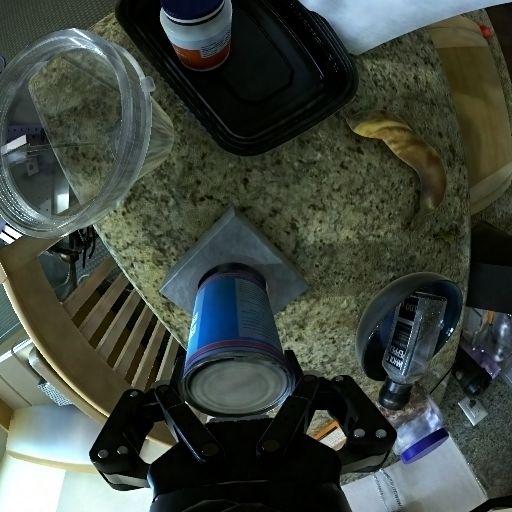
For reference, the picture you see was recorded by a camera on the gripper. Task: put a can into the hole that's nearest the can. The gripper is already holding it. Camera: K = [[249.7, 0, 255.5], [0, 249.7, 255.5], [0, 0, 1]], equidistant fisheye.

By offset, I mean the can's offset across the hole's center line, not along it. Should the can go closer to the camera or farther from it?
Closer
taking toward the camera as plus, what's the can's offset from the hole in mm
-4 mm
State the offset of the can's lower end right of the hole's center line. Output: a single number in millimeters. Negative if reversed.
-1
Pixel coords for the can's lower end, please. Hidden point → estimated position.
[232, 300]
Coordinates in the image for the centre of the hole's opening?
[232, 295]
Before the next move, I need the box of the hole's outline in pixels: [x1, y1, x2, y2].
[196, 262, 268, 323]
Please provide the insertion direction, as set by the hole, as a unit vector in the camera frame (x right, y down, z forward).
[-0.12, -0.41, 0.91]
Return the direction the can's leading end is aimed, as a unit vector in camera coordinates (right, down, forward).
[-0.11, -0.40, 0.91]
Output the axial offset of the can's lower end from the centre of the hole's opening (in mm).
5 mm
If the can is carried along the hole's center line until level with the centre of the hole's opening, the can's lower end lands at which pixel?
[231, 298]
